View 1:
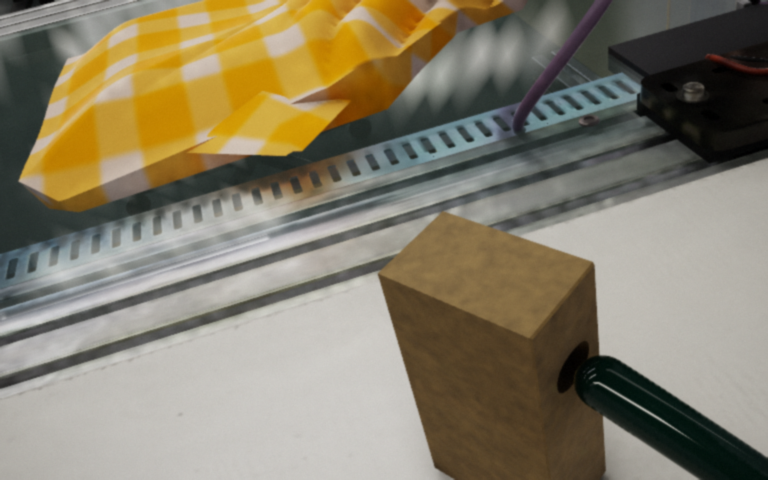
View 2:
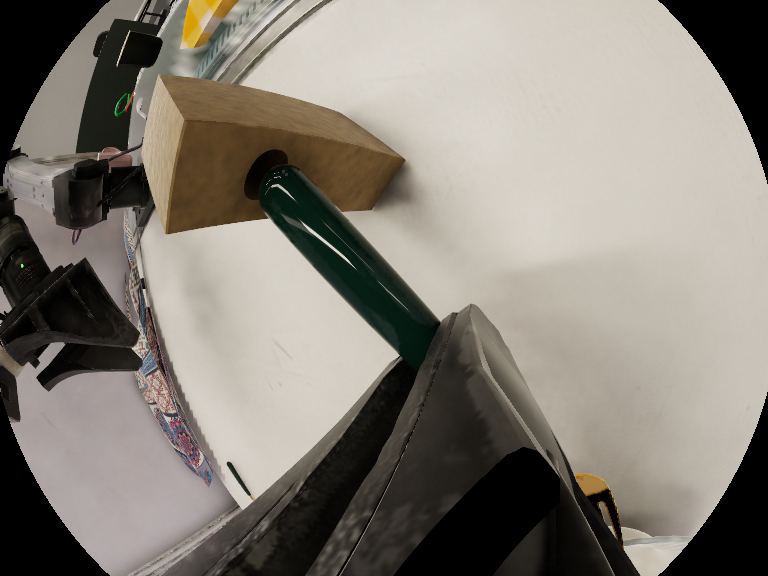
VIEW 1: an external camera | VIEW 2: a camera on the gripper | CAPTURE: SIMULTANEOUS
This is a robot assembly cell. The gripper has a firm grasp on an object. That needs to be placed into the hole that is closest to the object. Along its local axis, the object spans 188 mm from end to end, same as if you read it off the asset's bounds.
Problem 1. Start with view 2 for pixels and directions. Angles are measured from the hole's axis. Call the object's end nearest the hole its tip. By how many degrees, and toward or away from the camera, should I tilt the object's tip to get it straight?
11 degrees, away from the camera.
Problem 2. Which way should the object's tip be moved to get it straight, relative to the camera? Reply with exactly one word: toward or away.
away
